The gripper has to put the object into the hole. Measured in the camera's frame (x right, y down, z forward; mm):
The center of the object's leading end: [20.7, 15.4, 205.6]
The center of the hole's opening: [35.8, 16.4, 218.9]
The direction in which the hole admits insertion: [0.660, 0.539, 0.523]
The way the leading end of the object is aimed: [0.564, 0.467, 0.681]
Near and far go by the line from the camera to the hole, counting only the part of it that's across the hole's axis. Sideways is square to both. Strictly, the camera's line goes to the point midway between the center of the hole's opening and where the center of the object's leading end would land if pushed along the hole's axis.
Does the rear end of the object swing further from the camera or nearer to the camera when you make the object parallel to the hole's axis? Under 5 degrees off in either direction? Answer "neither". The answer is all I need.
further

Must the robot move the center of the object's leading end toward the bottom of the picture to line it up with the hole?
no

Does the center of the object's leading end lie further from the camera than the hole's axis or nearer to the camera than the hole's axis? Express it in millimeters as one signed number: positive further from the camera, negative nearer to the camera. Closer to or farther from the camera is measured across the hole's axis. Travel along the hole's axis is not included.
-5.1
